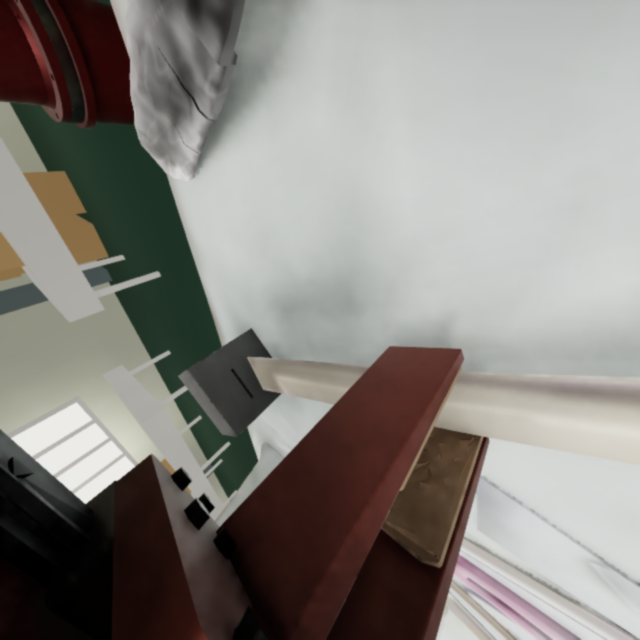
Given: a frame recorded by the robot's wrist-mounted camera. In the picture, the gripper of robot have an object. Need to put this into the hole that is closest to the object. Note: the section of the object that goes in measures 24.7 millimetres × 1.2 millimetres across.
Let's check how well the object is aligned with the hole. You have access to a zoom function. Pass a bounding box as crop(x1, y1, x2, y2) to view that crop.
crop(180, 270, 330, 420)
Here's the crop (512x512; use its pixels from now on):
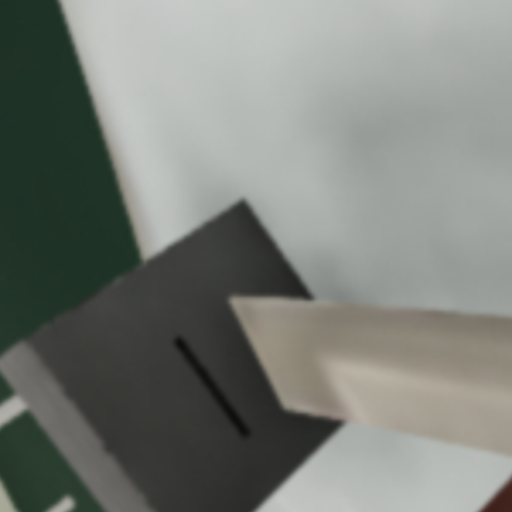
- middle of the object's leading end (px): [257, 353]
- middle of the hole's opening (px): [212, 388]
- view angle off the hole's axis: 21°
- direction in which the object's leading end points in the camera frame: [-0.70, 0.10, 0.71]
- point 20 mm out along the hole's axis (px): [250, 376]
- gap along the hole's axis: 0.0180 m
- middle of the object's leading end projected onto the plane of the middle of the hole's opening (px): [223, 365]
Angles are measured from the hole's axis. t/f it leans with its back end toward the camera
false
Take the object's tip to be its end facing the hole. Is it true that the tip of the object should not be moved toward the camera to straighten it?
Yes
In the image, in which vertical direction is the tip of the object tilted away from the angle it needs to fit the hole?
Up
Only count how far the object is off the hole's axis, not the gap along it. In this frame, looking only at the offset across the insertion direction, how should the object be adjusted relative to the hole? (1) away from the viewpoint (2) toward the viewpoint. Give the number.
2
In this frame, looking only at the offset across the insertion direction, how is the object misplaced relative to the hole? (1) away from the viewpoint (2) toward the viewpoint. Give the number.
1
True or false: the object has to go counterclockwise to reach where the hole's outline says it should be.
True.
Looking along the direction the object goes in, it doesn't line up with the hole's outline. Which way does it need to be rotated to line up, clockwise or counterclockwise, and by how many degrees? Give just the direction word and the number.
counterclockwise 4
